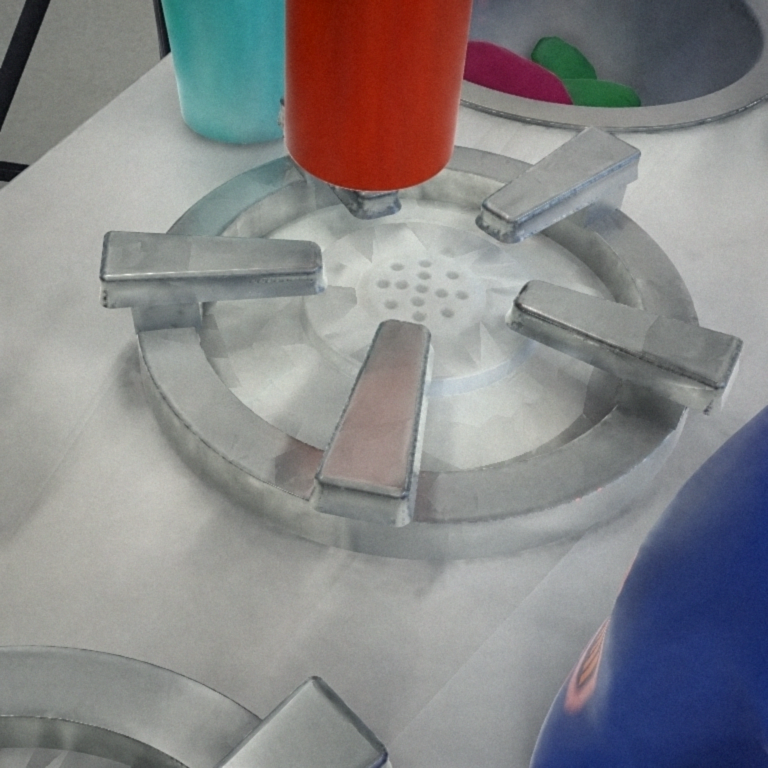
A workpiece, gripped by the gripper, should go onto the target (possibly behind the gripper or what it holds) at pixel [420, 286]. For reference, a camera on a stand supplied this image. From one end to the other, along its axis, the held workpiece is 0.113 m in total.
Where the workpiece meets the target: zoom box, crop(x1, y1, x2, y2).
crop(180, 0, 620, 440)
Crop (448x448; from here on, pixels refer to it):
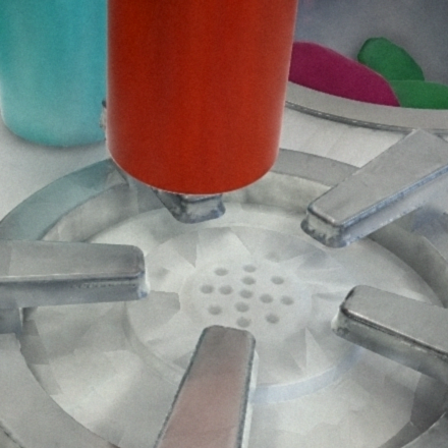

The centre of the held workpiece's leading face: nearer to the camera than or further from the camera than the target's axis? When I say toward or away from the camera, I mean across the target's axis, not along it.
Further

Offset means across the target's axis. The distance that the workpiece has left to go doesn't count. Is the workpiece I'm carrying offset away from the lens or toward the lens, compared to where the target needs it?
It's offset away from the lens.
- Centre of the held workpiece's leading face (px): (192, 146)
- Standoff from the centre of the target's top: 34.2 mm
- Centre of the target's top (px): (244, 292)
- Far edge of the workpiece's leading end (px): (197, 100)

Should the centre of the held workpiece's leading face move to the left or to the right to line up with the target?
Right
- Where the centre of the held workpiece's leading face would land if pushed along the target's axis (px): (186, 275)
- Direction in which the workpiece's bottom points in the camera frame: [-0.07, 0.68, 0.73]
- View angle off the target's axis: 50°
